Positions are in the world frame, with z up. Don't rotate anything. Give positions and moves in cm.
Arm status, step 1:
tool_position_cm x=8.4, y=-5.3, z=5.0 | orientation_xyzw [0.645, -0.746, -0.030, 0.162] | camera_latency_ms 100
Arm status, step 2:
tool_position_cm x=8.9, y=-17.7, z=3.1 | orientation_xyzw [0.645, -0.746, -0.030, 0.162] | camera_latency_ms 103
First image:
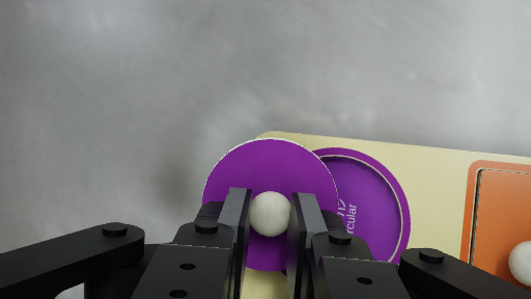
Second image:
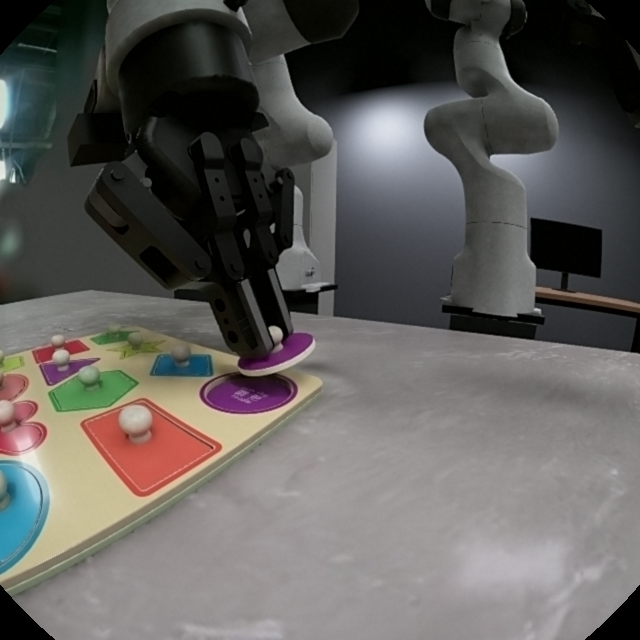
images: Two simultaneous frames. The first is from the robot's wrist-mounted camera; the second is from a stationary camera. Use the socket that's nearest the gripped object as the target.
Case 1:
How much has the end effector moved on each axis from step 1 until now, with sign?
x=0.5, y=-12.4, z=-1.9

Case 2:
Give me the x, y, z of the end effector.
x=8.9, y=-17.7, z=3.1

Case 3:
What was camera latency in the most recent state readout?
103 ms

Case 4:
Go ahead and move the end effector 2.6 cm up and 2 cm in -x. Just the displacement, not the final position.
x=-2.0, y=0.0, z=2.6
